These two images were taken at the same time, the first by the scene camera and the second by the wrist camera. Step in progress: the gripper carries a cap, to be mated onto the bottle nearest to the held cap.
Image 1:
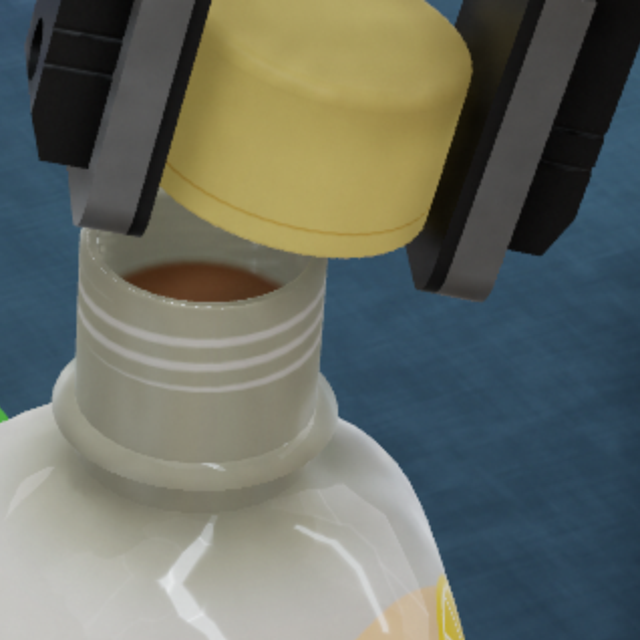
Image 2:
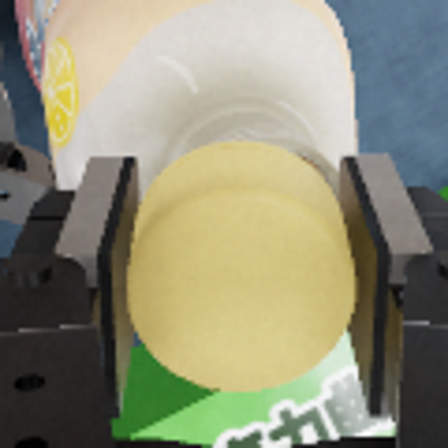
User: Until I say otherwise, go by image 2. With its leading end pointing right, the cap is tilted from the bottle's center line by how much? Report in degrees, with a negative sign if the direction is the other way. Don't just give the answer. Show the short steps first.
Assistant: Leading end at (239, 239)
10 mm back along its center line: (240, 268)
If it were straight, that would be at (256, 265)
The difference has a component of 15.5 px left
At about 7.07 px/mm, that's 15.5 / 7.07 = 2.2 mm
Its rear end leans asin(2.2 / 10) = 13° that way, so its leading end points right
=> 13

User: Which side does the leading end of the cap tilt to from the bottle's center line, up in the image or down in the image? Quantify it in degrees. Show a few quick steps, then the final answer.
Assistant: Leading end at (239, 239)
10 mm back along its center line: (240, 268)
If it were straight, that would be at (256, 265)
The difference has a component of 2.3 px down in the image
At about 6.64 px/mm, that's 2.3 / 6.64 = 0.3 mm
Its rear end leans asin(0.3 / 10) = 2° that way, so its leading end points up in the image
=> up, 2°

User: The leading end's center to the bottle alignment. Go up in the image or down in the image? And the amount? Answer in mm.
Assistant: down, 1.4 mm
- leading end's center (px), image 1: (282, 177)
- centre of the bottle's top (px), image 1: (204, 240)
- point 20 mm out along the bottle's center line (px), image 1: (212, 73)
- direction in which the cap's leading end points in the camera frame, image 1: [-0.26, 0.82, 0.51]
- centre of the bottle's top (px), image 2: (273, 223)
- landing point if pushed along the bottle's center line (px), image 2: (226, 218)
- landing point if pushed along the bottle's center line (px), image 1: (277, 247)
